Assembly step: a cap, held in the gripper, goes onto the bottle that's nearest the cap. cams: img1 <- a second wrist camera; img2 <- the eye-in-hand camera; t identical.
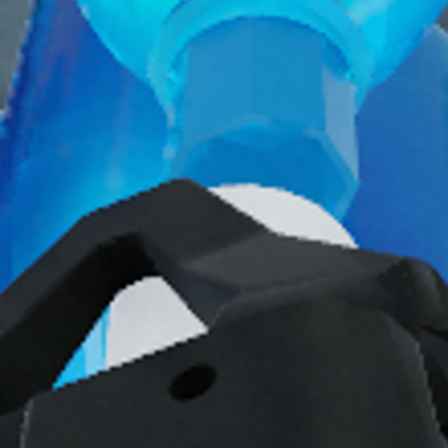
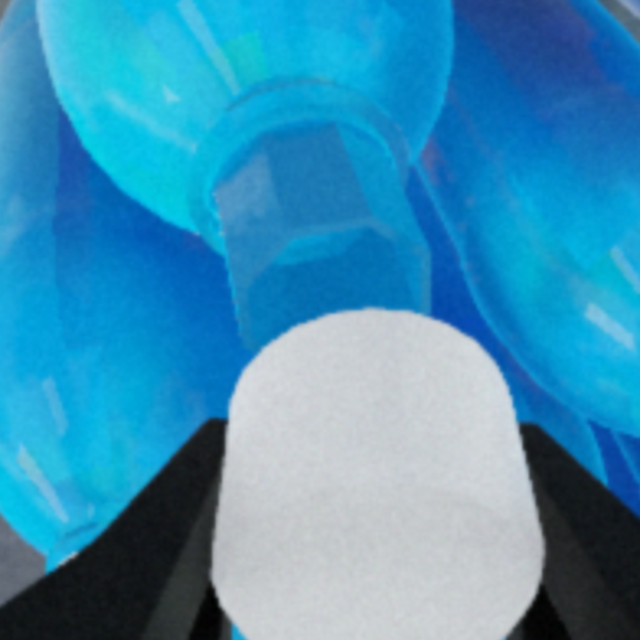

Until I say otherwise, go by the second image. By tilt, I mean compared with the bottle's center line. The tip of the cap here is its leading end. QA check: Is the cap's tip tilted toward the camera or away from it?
The tip is tilted 11° away from the camera.
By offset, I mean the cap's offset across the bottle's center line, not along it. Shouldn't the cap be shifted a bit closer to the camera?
Yes
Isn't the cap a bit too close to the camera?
No
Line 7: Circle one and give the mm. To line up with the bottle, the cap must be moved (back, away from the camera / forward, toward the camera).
Forward, toward the camera, 2.3 mm
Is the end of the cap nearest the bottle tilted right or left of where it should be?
right
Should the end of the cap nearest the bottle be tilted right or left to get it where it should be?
left
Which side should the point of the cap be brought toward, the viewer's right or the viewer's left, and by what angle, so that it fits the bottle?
The viewer's left, 9°
